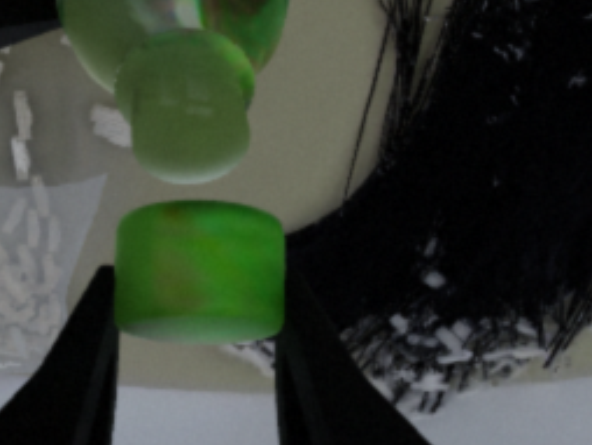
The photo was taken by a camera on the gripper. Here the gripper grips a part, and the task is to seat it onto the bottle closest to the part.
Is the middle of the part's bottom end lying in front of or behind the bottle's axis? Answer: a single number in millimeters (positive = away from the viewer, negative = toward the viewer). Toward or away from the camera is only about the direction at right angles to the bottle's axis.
0.5
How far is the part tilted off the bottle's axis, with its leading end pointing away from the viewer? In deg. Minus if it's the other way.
-23
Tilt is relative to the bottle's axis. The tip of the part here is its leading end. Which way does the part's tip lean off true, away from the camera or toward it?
Toward
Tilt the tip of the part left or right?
Left
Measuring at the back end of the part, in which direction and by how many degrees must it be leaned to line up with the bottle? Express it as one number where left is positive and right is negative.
-7°
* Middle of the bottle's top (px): [191, 141]
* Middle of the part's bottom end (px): [200, 229]
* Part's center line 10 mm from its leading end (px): [199, 282]
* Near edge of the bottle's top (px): [186, 94]
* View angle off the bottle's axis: 41°
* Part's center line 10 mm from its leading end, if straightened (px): [204, 271]
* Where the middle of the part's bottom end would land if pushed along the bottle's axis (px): [190, 143]
